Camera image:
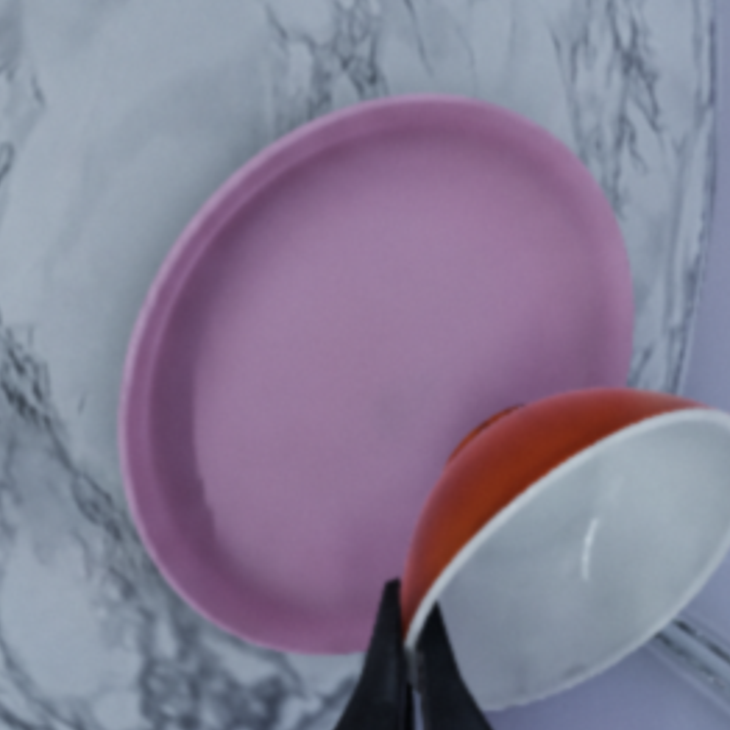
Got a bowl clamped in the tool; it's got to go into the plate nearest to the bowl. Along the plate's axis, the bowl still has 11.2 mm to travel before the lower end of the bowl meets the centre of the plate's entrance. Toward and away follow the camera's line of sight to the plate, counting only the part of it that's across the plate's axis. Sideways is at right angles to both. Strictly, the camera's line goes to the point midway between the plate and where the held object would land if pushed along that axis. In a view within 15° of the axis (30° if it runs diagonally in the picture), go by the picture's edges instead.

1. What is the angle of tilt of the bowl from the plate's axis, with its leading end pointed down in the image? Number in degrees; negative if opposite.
-13
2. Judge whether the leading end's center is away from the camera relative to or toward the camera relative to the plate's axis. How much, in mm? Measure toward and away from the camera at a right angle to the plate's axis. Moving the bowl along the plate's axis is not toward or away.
away, 29.4 mm
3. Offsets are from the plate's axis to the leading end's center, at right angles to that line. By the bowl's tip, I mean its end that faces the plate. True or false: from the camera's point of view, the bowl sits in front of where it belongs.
False
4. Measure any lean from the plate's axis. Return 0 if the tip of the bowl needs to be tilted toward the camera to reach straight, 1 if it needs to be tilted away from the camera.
0
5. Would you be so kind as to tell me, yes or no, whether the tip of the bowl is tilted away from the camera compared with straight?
Yes
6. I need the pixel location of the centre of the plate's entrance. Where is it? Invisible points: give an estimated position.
[453, 425]
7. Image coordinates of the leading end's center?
[516, 476]
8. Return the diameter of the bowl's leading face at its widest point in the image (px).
170 px
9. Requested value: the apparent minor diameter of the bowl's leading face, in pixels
113 px
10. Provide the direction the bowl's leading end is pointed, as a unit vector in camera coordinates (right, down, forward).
[-0.33, -0.50, 0.80]
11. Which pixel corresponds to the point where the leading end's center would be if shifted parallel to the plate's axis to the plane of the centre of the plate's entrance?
[495, 462]
